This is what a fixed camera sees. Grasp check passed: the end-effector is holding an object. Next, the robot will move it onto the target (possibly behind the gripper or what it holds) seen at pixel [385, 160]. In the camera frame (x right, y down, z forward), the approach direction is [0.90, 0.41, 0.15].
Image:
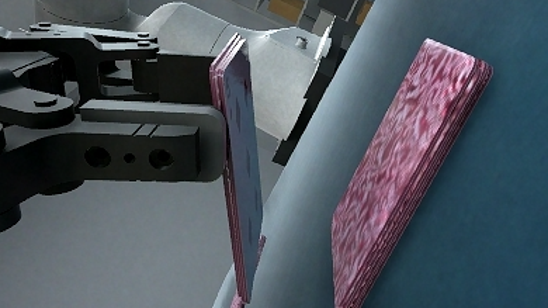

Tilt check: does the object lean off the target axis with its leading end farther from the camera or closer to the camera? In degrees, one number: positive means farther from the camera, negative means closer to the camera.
-7
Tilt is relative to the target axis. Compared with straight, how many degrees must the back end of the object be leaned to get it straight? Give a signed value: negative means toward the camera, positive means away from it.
-7°
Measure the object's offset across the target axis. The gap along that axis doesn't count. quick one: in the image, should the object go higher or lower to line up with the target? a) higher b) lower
a
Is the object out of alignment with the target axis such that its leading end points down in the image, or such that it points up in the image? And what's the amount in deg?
Up, 26°
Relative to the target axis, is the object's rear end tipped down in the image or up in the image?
Down
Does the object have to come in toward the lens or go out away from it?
in
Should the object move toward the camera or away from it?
toward
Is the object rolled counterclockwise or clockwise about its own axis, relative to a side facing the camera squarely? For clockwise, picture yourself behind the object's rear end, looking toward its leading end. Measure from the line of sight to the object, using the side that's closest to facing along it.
Clockwise
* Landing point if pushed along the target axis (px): (348, 203)
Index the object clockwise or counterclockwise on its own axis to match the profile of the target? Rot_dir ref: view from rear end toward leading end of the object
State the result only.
Counterclockwise
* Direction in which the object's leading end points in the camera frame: [1.00, -0.04, 0.09]
